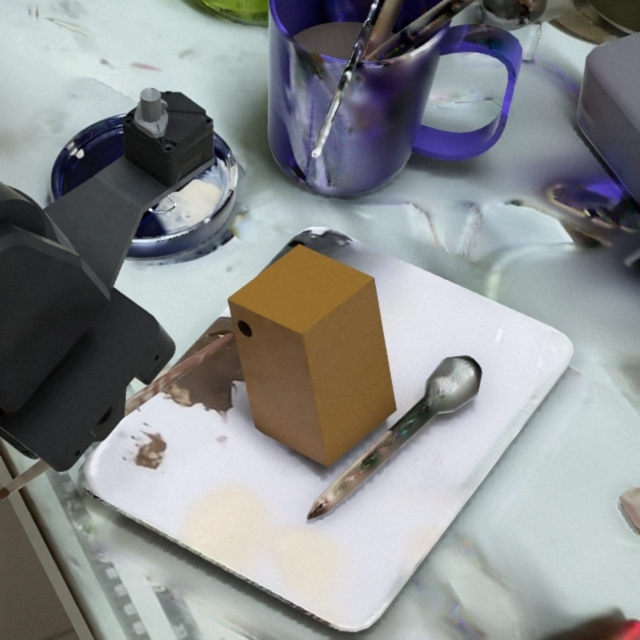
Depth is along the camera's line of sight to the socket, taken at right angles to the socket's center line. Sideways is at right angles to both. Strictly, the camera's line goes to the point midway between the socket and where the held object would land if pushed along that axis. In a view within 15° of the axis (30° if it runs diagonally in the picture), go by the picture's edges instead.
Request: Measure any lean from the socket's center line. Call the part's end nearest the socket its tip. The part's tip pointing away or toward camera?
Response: away
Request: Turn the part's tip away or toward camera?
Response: toward
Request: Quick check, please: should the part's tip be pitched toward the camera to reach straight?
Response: Yes
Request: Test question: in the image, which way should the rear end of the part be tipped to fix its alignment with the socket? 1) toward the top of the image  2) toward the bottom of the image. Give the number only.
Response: 2
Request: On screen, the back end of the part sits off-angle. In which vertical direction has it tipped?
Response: Up
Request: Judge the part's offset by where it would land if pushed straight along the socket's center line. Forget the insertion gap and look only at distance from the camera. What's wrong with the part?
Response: Too far from the camera.
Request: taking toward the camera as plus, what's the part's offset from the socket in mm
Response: -4.9 mm
